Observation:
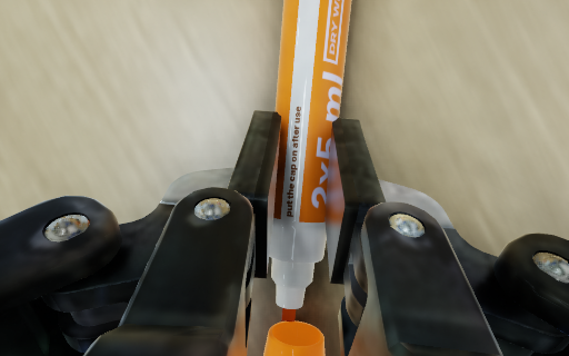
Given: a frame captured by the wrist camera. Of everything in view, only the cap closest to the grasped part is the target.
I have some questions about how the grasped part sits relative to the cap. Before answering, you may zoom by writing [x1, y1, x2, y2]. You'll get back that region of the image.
[210, 196, 370, 356]
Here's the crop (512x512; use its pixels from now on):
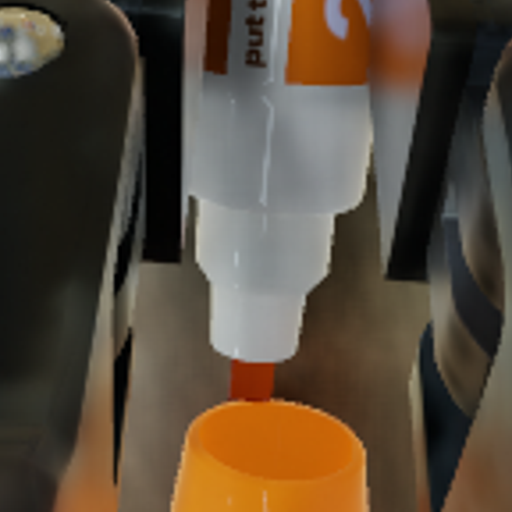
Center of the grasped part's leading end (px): (247, 409)
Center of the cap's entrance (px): (276, 439)
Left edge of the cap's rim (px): (199, 430)
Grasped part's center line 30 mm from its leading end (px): (279, 60)
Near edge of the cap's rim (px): (273, 480)
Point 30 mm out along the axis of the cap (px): (308, 83)
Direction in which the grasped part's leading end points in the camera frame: [-0.09, 1.00, 0.02]
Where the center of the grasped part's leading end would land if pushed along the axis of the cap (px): (245, 424)
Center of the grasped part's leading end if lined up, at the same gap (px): (277, 423)
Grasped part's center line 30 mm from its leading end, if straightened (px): (278, 61)
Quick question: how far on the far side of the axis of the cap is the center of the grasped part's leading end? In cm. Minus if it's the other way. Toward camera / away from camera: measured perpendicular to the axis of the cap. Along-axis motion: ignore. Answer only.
0.19
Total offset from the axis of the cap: 0.33 cm
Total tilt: 0 deg
